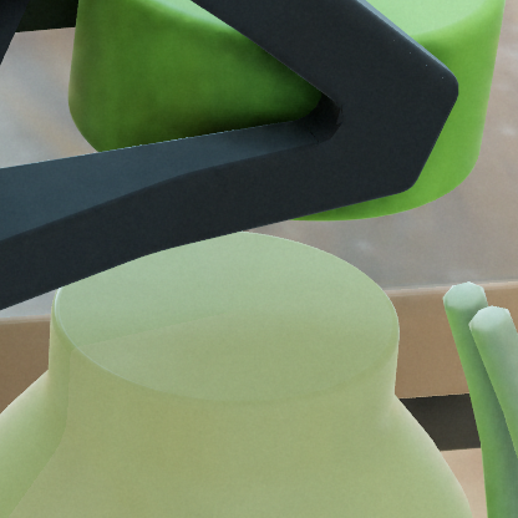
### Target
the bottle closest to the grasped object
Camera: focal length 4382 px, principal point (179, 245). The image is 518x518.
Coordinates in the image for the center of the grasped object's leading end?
(273, 124)
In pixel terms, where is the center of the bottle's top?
(225, 312)
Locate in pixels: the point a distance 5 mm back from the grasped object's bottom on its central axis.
(278, 86)
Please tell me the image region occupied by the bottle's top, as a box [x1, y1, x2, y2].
[50, 226, 399, 404]
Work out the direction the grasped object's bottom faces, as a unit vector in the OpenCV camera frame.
[-0.12, 0.87, 0.47]
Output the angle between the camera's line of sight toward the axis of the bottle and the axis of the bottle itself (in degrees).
60°
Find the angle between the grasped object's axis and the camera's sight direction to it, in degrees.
64°
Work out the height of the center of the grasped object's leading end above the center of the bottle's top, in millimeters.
24.2 mm
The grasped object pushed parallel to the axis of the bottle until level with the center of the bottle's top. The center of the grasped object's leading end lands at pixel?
(260, 304)
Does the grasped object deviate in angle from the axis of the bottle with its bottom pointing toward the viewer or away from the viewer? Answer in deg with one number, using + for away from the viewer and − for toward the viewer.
-1
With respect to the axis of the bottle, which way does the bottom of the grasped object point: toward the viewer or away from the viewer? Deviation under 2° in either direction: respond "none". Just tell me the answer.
none
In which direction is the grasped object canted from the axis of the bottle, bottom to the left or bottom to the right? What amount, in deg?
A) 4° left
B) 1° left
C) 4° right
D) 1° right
A
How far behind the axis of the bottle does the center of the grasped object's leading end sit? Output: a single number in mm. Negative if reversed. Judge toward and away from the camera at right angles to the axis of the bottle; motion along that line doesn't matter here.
2.3
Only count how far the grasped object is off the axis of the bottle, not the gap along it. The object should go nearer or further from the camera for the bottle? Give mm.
Nearer, 2.3 mm.
